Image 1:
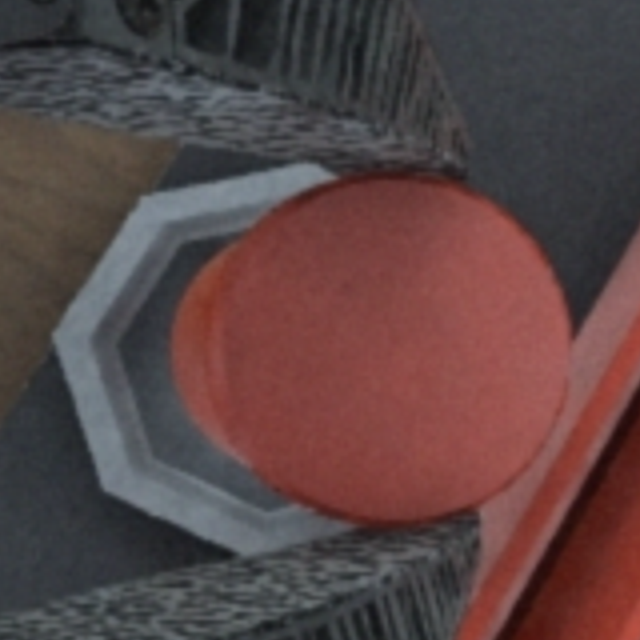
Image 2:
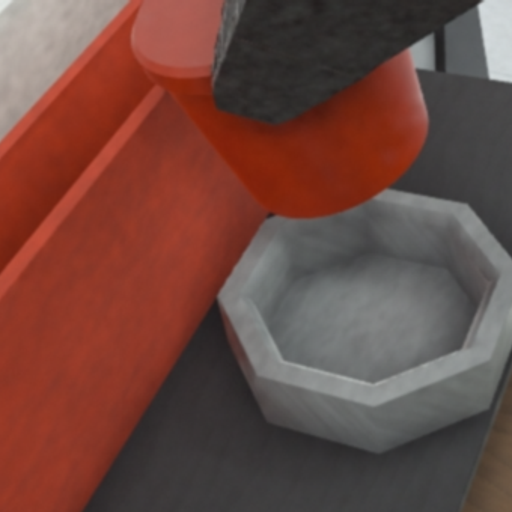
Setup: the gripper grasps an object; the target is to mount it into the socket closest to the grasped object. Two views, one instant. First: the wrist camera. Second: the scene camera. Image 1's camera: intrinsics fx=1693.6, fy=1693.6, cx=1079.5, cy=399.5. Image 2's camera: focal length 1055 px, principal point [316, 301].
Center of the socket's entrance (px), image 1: [286, 360]
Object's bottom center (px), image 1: [310, 351]
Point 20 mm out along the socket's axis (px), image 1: [284, 356]
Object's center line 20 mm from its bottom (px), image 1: [363, 350]
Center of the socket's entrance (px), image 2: [368, 284]
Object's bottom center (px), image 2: [336, 148]
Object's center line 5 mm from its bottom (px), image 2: [325, 126]
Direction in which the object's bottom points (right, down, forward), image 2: [0.38, 0.62, 0.68]
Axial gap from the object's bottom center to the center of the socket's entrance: 33.7 mm
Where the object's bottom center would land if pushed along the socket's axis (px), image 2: [352, 288]
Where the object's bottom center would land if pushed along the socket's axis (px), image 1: [309, 358]
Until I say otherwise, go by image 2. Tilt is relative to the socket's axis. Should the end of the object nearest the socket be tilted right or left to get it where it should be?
left
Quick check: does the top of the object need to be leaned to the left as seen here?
No.
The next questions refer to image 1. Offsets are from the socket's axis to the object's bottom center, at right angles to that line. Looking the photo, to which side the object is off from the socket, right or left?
Right
